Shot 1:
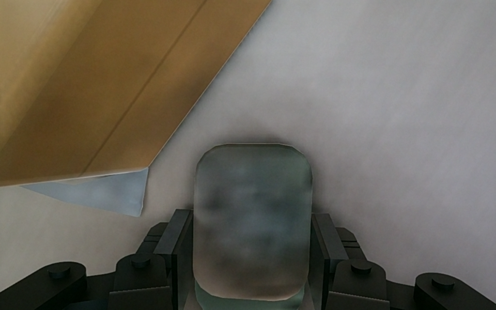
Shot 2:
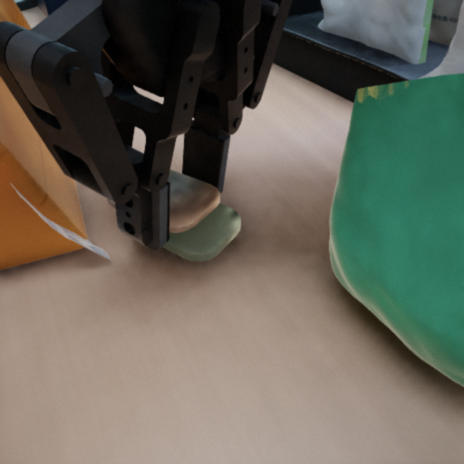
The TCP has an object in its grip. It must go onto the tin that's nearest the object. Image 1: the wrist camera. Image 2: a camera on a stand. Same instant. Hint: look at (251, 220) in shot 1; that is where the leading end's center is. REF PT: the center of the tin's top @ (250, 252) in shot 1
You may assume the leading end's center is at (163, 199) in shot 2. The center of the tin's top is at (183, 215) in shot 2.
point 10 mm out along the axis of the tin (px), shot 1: (250, 263)
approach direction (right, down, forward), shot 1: [0.01, -0.17, 0.99]
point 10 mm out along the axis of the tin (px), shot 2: (183, 199)
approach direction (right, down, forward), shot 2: [-0.06, 0.74, 0.67]
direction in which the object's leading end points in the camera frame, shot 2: [-0.01, 0.76, 0.65]
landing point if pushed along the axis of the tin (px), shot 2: (163, 205)
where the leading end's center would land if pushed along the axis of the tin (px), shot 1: (251, 217)
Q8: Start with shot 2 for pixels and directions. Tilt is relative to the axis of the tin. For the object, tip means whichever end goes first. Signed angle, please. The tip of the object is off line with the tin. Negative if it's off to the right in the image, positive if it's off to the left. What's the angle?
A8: -3°
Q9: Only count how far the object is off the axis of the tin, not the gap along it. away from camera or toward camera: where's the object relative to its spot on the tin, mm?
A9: away from camera, 8.2 mm
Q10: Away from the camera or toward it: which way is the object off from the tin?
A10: away
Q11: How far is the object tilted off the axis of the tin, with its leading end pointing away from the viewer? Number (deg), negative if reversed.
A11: -2
